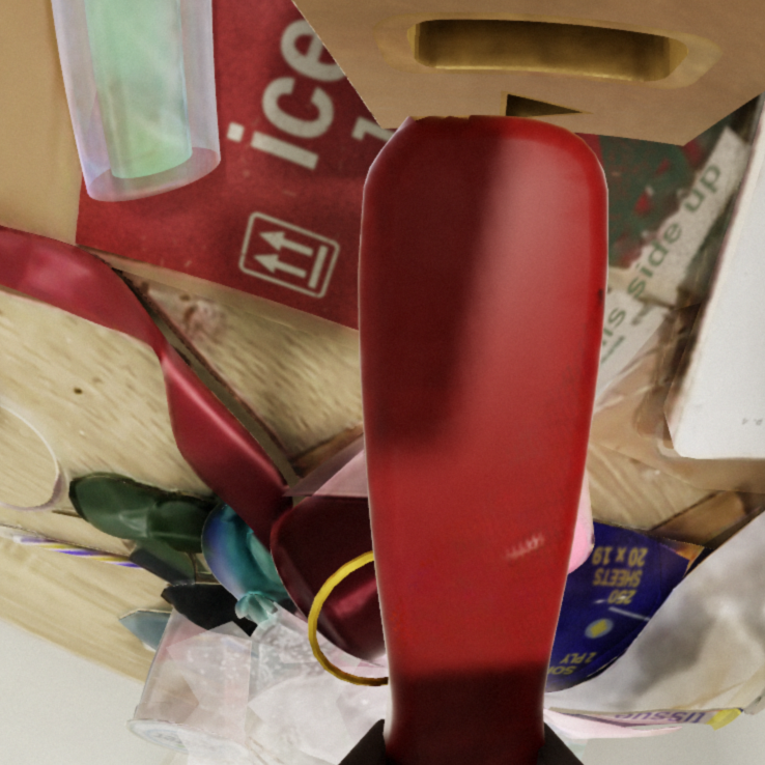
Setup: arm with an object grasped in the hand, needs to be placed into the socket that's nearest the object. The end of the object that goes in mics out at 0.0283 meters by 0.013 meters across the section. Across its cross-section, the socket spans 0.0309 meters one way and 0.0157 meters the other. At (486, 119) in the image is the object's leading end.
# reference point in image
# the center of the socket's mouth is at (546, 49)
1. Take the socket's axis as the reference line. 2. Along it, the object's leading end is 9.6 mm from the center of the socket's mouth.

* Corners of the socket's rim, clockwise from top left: (401, 20), (698, 42), (660, 85), (418, 69)
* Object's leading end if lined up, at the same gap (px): (545, 122)
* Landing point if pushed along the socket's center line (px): (487, 46)
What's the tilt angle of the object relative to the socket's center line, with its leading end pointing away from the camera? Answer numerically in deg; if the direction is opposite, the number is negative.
-5
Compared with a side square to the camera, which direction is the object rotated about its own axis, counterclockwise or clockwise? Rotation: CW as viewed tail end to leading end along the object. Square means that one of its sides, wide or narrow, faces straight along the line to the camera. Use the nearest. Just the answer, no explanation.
Clockwise
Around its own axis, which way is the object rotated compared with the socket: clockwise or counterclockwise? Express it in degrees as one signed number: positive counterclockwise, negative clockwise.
-11
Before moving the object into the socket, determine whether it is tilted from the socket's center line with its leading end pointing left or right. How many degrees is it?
1 deg right
